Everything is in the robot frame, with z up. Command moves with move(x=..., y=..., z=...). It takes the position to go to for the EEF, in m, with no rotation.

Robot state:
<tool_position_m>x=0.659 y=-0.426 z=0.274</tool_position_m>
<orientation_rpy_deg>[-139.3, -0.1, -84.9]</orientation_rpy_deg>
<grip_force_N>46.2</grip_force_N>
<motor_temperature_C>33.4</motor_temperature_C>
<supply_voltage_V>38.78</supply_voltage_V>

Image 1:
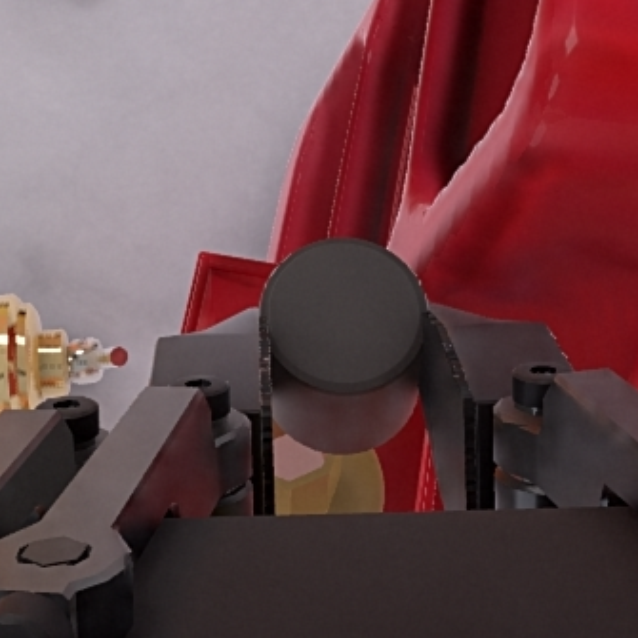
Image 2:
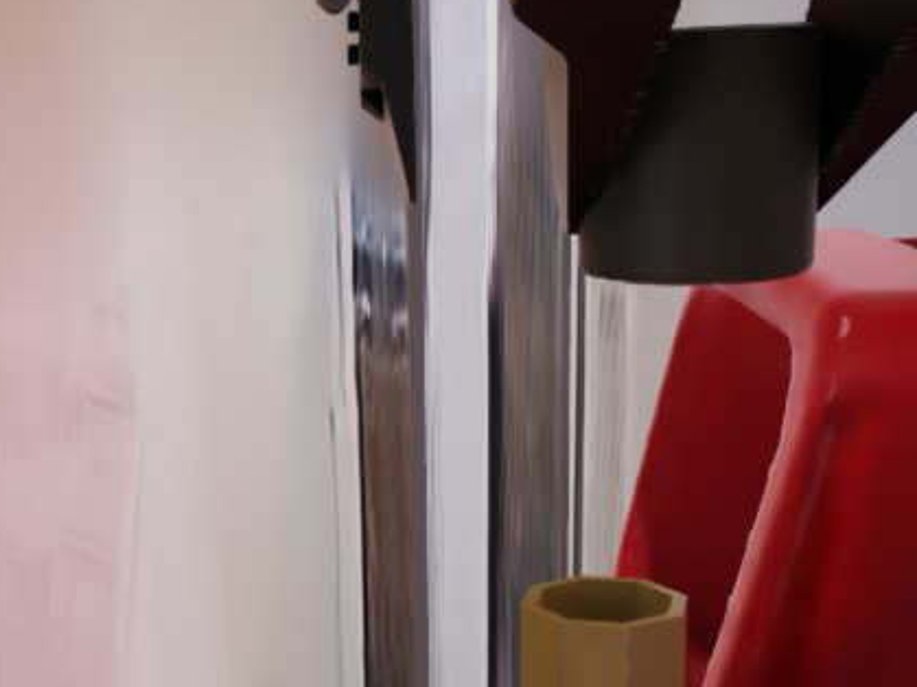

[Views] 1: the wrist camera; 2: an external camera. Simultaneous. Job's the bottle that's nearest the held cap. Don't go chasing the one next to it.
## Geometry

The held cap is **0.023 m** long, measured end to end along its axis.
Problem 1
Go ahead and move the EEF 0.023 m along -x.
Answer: move(x=0.636, y=-0.426, z=0.274)

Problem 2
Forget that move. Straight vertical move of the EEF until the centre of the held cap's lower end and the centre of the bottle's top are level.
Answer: move(x=0.659, y=-0.426, z=0.239)
